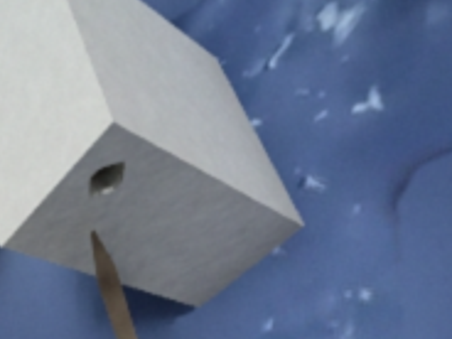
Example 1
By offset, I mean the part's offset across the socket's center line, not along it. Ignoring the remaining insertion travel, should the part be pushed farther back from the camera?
No.

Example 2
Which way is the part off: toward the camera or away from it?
Away from the camera, 12 mm.

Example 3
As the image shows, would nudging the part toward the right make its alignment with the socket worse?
No

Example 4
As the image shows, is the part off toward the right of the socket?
No

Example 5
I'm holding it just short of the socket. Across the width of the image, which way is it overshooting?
To the left.
